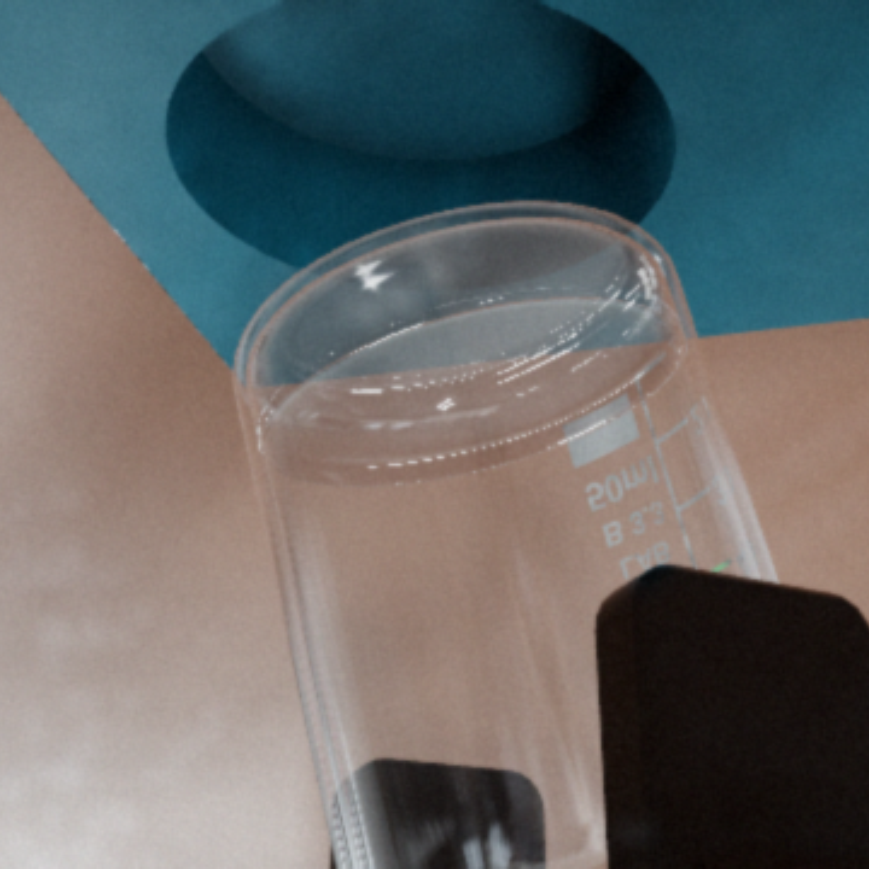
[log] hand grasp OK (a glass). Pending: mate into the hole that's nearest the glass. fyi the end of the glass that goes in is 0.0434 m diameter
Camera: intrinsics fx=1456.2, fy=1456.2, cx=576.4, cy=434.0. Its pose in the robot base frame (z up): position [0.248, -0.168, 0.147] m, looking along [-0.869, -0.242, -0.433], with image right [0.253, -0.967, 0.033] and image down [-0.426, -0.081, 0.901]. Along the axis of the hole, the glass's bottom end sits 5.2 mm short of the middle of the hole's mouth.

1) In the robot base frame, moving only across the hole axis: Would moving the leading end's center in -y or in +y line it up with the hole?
+y

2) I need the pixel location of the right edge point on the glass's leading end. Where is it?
(646,259)

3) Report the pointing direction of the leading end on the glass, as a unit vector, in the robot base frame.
[0.05, 0.25, -0.97]

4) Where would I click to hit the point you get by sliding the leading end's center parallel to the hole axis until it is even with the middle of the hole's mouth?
(449,254)

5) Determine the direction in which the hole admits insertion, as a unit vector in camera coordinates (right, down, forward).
[-0.03, -0.90, 0.43]

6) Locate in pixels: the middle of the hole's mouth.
(425,160)

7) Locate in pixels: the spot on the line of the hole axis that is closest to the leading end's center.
(424,209)

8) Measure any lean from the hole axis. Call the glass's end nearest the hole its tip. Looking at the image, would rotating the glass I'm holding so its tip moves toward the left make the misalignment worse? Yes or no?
Yes

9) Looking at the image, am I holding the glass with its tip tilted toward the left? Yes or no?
Yes

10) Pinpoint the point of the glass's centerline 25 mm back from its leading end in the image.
(514,540)

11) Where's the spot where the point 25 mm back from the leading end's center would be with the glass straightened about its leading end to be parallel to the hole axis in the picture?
(447,540)

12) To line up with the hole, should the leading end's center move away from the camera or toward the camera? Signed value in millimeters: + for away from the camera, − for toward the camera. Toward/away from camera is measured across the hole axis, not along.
-15.3

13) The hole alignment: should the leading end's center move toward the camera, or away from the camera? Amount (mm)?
Toward, 15.3 mm

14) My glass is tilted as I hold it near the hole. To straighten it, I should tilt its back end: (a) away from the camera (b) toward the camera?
b

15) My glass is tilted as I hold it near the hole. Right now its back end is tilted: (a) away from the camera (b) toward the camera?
a

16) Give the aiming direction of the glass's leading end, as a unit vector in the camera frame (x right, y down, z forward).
[-0.27, -0.91, 0.32]

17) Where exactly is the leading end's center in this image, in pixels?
(449,300)

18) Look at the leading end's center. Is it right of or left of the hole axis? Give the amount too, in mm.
Right, 2.4 mm

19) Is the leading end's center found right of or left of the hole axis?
Right

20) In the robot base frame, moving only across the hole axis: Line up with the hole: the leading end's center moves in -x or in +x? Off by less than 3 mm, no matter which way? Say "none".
+x
